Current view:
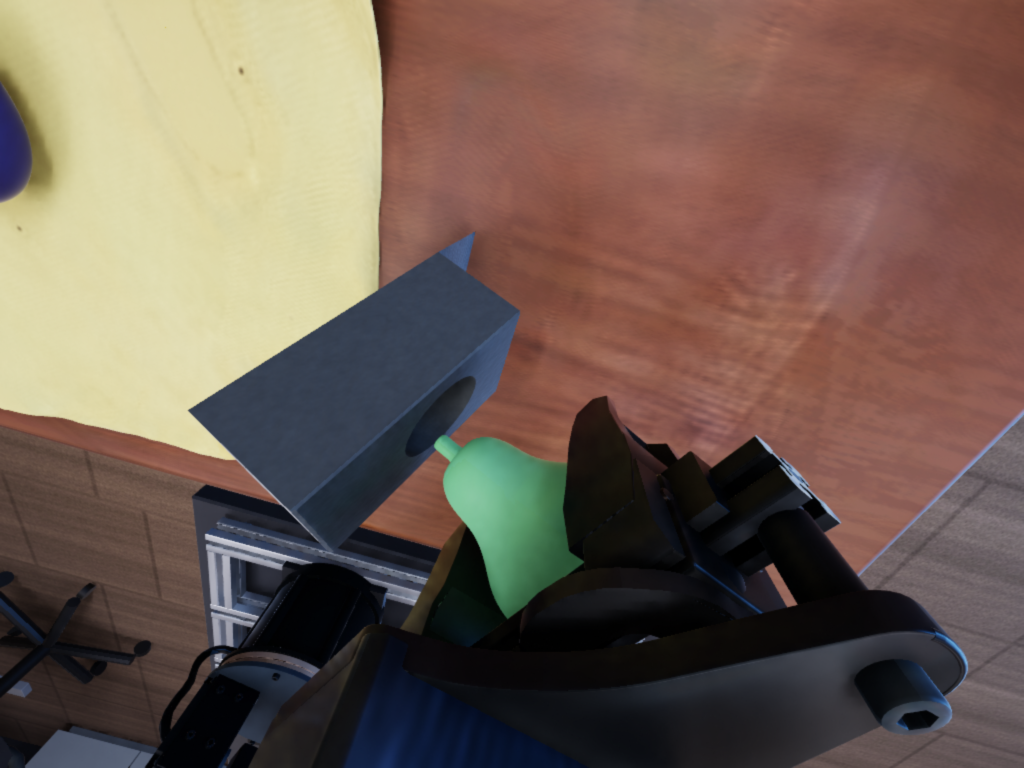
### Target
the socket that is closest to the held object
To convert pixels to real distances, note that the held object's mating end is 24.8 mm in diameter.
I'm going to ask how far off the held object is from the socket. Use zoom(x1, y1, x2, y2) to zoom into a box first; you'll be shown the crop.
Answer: zoom(240, 300, 580, 640)
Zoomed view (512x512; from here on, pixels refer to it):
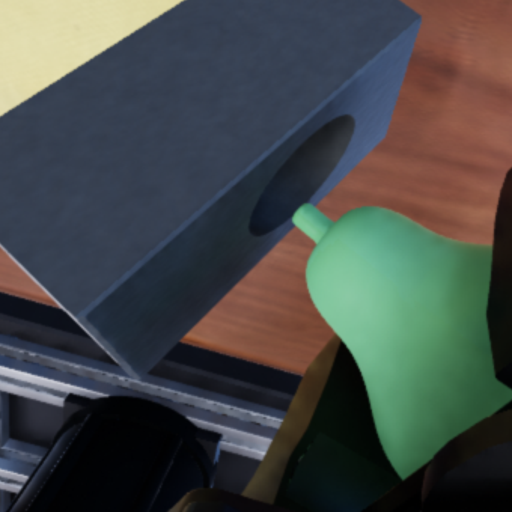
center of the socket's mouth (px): (304, 176)
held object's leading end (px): (298, 210)
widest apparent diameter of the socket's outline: 156 px
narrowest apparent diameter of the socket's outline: 43 px
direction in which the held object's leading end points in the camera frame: [-0.78, -0.60, 0.19]
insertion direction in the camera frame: [-0.78, -0.60, 0.20]
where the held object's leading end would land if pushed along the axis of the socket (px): (281, 195)
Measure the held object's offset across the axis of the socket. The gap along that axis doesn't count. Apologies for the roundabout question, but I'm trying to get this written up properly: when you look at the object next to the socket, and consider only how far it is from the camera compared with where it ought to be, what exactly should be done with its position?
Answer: Move it farther from the camera
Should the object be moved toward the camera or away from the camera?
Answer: away from the camera
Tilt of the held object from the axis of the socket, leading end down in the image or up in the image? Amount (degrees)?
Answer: 0 degrees
